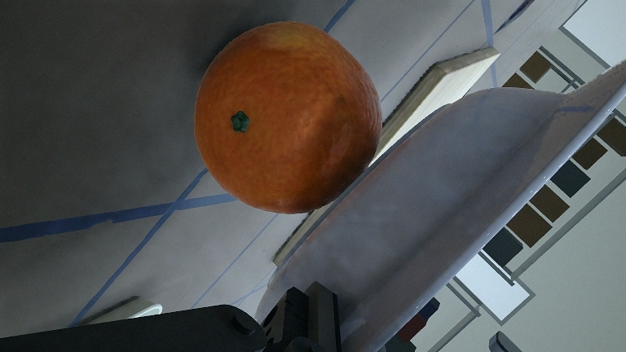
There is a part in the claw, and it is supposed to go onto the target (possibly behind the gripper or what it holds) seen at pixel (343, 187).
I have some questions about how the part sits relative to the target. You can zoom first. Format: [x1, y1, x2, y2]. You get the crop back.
[240, 22, 570, 352]
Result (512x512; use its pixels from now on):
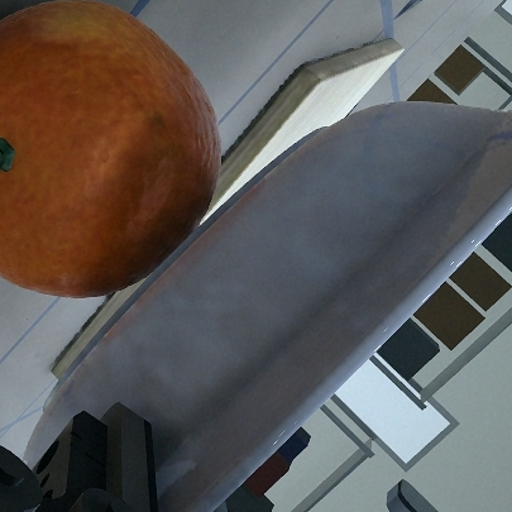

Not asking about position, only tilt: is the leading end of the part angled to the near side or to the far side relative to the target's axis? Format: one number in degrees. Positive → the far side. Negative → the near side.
0

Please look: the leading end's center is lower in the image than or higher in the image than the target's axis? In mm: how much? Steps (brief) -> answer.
Leading end at [187, 273], target at [161, 256]
Gap along the axis ≈ 8.1 mm
Pushed straight on, it lands at [165, 251]
Its miss has a component of 6.8 px toward the top of the picture
Scale that way ≈ 3.8 px/mm
Offset = 6.8 / 3.8 = 1.8 mm
=> 1.8 mm higher

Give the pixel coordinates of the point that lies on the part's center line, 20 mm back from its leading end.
[242, 328]

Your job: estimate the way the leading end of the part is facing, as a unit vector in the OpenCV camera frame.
[-0.69, -0.70, 0.18]

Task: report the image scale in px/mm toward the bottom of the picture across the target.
3.8

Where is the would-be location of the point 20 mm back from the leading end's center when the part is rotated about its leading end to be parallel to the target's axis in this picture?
[242, 328]
